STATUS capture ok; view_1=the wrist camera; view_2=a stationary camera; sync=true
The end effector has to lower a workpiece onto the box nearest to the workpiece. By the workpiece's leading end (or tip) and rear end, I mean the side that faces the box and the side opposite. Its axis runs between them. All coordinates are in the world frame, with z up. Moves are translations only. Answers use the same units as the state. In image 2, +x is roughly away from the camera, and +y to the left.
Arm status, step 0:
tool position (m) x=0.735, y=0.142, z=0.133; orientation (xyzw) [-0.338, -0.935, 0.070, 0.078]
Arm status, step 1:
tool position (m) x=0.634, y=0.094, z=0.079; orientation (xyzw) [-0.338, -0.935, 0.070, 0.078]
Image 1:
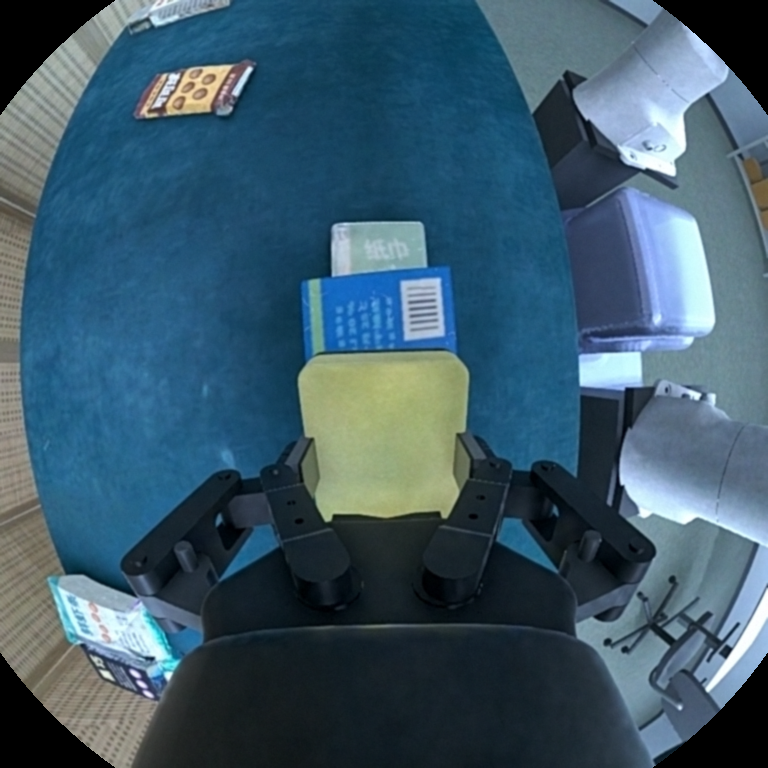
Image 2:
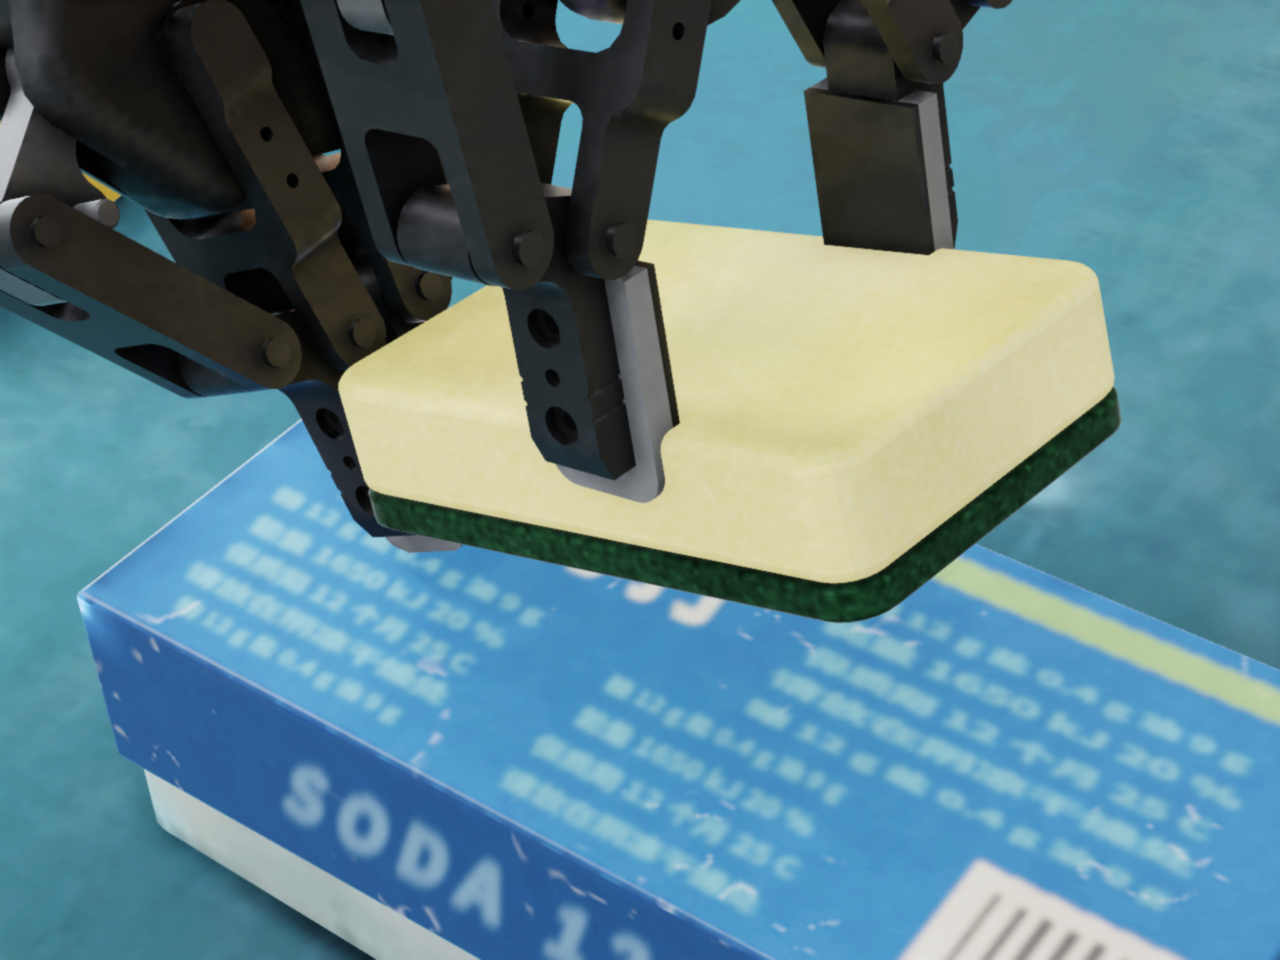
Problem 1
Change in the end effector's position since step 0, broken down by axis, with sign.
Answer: x=-0.101, y=-0.048, z=-0.054

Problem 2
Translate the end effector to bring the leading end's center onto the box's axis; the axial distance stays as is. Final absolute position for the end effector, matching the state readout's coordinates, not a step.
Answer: x=0.629, y=0.098, z=0.079
